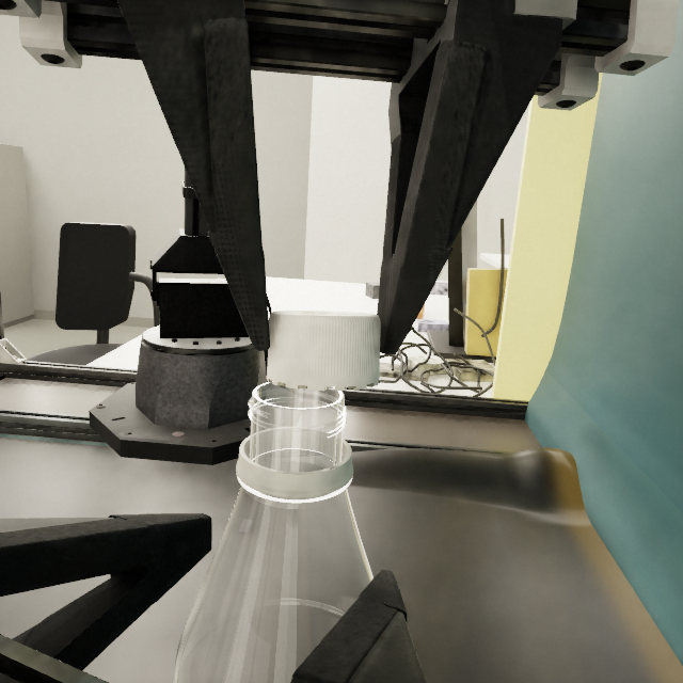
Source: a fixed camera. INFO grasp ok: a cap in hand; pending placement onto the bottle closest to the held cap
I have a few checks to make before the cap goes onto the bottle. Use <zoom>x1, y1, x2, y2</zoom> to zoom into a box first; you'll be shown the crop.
<zoom>190, 230, 420, 460</zoom>
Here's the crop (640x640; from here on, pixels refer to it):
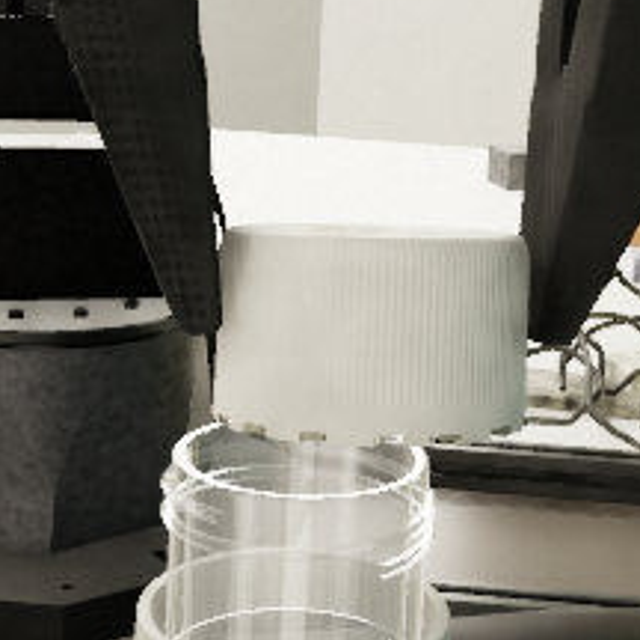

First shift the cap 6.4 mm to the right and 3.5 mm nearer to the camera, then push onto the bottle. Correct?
No. That move goes the wrong way. Swing the cap's back end 8.7 degrees nearer to the camera, pivoting on its bottom. Move the cap 6.4 mm to the left and 3.5 mm nearer to the camera. Then slide it straight on.
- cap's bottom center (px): [370, 419]
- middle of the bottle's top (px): [301, 453]
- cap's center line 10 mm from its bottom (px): [372, 316]
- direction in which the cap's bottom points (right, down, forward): [-0.03, 1.00, 0.09]
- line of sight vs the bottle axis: 70.8 degrees
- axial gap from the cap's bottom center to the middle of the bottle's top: 2.6 mm
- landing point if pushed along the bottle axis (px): [368, 444]
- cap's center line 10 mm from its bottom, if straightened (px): [375, 319]
